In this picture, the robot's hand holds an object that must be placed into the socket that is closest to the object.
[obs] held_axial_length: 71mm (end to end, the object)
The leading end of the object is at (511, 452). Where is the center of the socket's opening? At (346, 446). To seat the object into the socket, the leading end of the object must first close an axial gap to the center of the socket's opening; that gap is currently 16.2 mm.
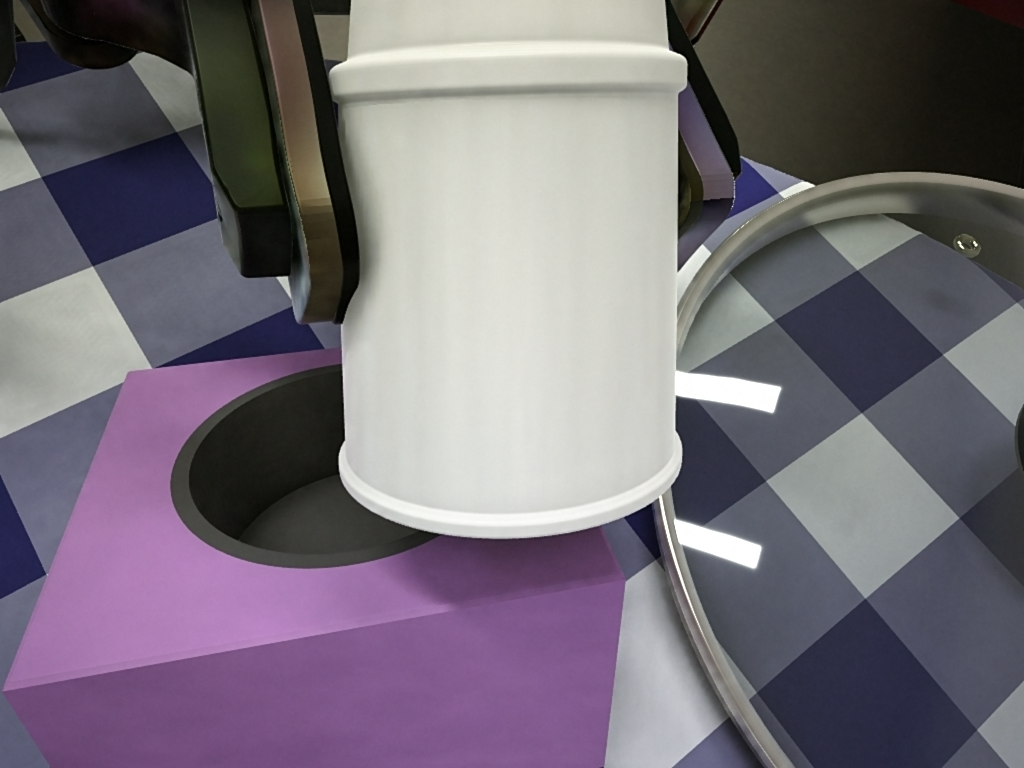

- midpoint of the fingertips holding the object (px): (526, 280)
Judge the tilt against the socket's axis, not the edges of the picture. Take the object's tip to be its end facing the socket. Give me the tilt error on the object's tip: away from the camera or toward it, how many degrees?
Toward the camera, 14°
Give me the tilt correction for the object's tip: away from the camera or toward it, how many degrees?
Away from the camera, 14°
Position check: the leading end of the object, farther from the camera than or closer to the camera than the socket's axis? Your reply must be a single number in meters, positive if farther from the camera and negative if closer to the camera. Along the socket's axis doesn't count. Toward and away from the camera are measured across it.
-0.0265
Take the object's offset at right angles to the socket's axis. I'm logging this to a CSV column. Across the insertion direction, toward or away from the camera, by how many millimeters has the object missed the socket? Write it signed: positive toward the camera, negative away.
26.5
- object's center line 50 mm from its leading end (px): (500, 56)
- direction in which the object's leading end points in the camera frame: [0.02, 0.94, 0.34]
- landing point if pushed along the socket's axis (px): (511, 537)
